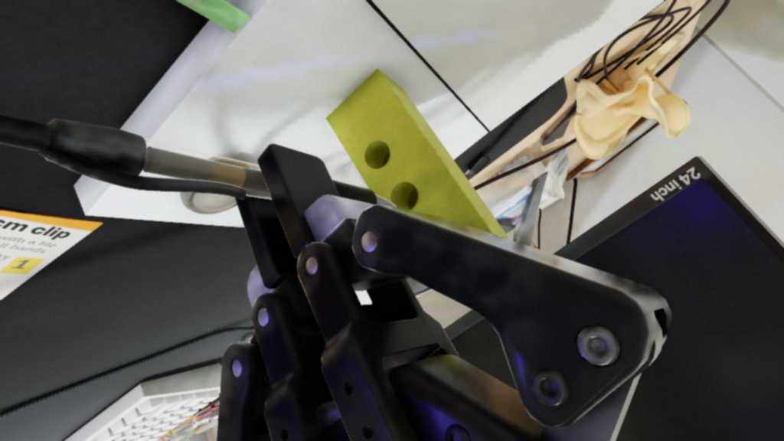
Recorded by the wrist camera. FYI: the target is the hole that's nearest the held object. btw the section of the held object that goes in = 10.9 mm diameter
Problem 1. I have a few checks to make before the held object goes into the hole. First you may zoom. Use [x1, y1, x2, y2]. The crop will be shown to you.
[350, 160, 450, 260]
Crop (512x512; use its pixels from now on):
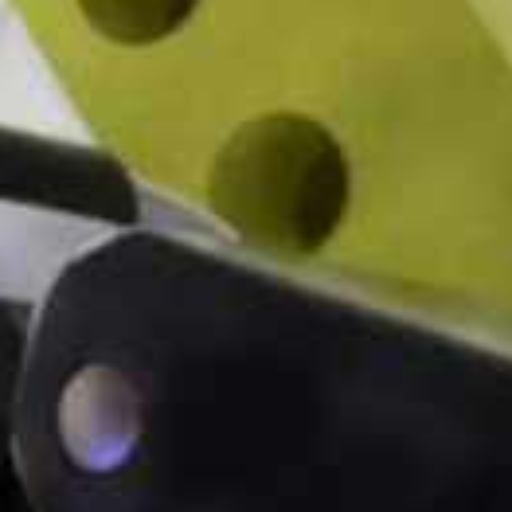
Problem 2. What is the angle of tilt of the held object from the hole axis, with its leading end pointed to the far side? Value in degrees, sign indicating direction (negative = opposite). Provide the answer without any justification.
-12
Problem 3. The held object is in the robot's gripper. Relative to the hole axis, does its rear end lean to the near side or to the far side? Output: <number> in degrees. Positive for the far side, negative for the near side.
12
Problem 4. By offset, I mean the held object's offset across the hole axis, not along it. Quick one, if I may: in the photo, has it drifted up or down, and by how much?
Down, 6.2 mm
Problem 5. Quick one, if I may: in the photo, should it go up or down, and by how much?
Up, 6.2 mm
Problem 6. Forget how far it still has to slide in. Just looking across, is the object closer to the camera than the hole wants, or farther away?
farther away
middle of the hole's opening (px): x=277, y=187
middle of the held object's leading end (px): x=225, y=251
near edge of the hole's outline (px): x=346, y=203
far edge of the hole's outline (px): x=209, y=172
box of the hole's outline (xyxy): [208, 110, 348, 264]
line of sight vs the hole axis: 26 degrees
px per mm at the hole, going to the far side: 10.8
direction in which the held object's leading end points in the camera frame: [0.62, 0.11, 0.77]
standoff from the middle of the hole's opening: 2.0 mm
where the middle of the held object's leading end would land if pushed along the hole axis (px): x=236, y=253
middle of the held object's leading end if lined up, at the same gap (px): x=266, y=184
